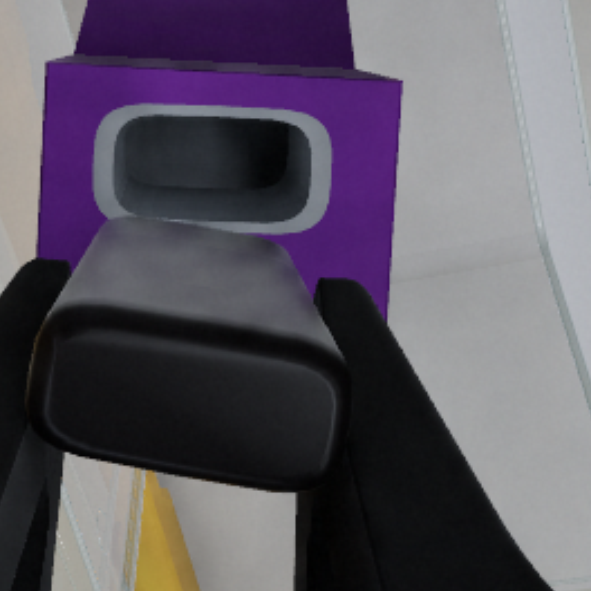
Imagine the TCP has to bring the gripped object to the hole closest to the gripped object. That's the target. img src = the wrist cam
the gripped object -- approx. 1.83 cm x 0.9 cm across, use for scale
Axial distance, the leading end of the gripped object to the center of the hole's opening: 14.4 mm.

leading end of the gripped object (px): [190, 271]
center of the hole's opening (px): [211, 169]
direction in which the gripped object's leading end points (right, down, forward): [0.06, -0.04, 1.00]
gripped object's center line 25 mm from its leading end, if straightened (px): [193, 322]
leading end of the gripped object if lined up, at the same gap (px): [215, 183]
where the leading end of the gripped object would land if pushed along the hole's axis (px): [189, 249]
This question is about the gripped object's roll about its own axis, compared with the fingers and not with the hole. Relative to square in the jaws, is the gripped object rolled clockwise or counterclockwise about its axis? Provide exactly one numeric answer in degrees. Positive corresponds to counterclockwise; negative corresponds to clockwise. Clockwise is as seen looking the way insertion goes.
-7
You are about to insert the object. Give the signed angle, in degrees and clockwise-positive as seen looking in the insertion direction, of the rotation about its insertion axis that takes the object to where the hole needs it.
-7°
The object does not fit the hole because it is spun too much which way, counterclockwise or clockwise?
clockwise
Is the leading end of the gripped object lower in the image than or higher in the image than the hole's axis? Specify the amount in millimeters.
8.2 mm lower
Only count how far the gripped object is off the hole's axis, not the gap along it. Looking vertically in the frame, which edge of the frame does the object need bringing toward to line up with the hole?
The top edge
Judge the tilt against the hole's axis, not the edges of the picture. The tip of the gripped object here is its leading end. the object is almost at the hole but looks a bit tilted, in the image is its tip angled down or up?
its tip is angled down.
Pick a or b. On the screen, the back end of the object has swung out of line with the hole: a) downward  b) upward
b
